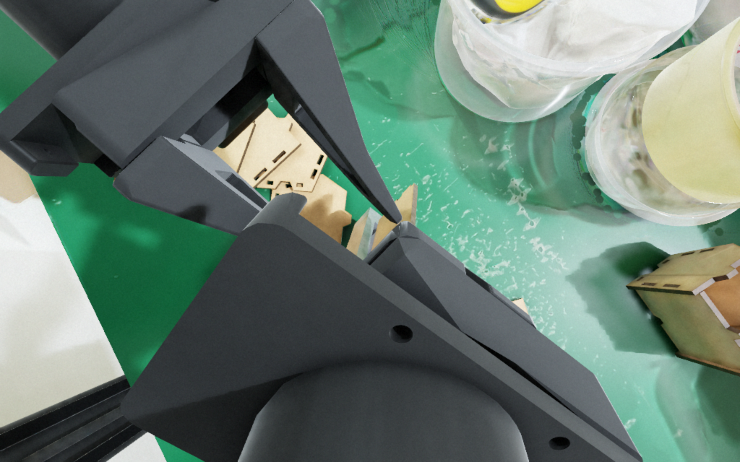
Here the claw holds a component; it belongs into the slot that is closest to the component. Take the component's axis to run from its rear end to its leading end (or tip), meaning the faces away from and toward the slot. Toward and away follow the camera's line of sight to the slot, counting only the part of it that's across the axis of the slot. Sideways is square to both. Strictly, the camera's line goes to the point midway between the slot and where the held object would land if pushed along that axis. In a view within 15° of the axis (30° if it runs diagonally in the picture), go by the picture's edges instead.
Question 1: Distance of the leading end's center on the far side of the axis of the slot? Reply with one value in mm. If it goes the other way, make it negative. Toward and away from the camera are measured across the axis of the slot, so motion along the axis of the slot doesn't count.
-6.9
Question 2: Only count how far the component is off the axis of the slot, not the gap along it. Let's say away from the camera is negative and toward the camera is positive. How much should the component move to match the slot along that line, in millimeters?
-6.9 mm
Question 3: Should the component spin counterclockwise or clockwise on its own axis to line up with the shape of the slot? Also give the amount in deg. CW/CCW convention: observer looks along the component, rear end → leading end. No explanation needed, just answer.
1.0° clockwise
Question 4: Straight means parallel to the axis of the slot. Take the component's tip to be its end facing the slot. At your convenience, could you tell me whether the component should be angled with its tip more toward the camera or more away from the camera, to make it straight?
Toward
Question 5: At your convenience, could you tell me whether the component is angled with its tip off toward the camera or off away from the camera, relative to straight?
Away
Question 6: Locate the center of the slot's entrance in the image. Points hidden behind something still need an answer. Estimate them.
[372, 248]
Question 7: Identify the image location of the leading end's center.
[374, 245]
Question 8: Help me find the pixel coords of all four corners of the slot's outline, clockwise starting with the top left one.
[375, 221], [380, 226], [369, 283], [361, 277]
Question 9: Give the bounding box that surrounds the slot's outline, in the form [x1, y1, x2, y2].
[361, 221, 380, 283]
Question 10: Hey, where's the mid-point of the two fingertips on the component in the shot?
[398, 236]
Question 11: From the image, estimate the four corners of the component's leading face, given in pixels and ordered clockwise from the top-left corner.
[378, 219], [382, 222], [370, 278], [365, 275]
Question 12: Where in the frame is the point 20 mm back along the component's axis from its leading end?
[399, 221]
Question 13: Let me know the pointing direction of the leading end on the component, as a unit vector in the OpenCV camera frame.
[-0.61, 0.64, 0.48]
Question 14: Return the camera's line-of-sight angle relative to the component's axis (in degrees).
60.4
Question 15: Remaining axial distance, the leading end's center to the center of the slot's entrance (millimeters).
5.6 mm
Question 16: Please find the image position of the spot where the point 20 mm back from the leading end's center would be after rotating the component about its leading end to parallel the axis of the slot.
[399, 220]
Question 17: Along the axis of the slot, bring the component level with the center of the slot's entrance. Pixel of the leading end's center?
[368, 252]
